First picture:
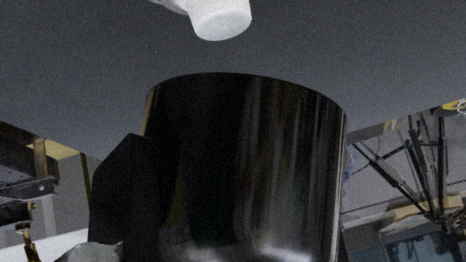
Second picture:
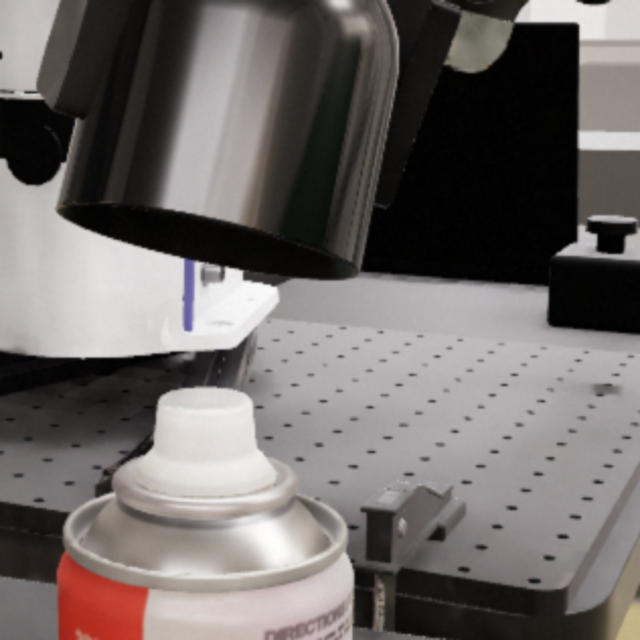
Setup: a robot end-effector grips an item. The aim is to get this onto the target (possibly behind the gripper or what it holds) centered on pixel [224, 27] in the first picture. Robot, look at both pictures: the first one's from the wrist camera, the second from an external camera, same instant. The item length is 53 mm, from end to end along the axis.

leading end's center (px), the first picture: [245, 115]
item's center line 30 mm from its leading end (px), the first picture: [232, 228]
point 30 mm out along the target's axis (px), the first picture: [250, 126]
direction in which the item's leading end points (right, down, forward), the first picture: [0.12, -0.94, 0.32]
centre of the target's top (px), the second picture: [204, 397]
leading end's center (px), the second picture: [206, 244]
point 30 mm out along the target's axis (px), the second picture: [204, 225]
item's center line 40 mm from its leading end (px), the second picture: [254, 18]
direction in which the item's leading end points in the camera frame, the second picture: [-0.21, 0.97, -0.08]
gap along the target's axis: 27 mm
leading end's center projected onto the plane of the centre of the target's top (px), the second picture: [206, 397]
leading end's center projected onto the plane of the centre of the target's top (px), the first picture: [222, 27]
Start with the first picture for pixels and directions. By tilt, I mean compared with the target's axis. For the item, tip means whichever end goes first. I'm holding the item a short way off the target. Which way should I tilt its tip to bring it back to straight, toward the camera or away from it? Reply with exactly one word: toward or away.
toward
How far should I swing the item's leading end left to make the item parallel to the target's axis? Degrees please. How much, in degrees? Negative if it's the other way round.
20
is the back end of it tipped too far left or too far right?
left
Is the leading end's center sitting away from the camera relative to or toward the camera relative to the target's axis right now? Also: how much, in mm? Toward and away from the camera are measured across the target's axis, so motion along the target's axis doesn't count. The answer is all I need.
0 mm
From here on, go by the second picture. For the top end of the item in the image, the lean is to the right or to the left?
right
